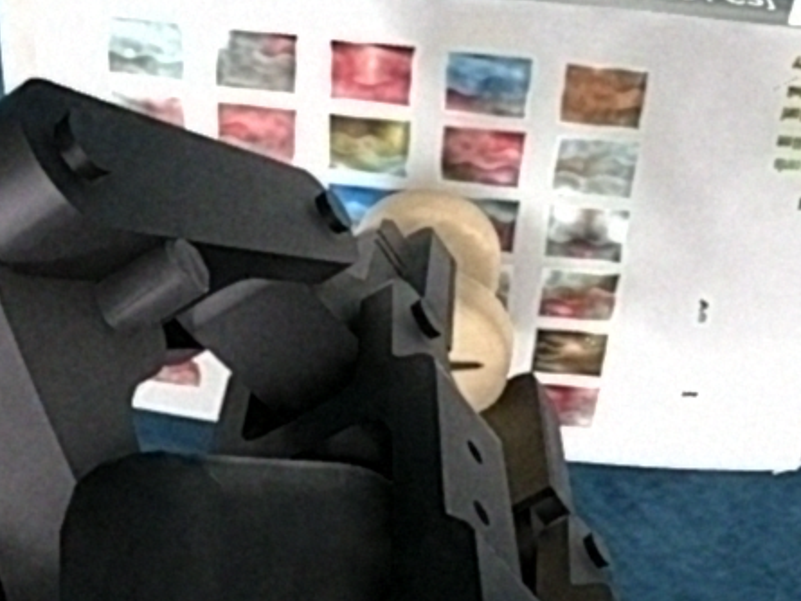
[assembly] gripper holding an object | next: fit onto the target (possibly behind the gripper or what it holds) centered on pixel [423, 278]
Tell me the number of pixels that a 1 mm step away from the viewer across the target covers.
4.9
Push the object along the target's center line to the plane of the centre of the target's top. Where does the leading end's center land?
(440, 310)
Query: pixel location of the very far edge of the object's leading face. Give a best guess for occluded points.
(430, 395)
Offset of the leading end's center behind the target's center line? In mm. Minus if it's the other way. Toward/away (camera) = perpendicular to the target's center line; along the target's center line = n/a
6
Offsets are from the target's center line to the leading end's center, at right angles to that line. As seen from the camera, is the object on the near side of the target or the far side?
far
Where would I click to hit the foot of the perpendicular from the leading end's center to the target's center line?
(420, 301)
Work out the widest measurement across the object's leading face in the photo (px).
154 px
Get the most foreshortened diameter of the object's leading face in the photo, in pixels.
129 px
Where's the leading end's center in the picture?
(438, 333)
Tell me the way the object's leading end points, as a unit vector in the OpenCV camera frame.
[0.21, -0.24, 0.95]
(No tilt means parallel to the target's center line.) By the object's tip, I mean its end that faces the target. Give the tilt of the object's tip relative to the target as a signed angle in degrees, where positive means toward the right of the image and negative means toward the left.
+8.0°
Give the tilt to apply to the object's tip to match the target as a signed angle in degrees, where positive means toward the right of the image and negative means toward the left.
-8.0°
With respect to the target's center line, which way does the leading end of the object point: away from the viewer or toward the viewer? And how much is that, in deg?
away, 6.4 degrees
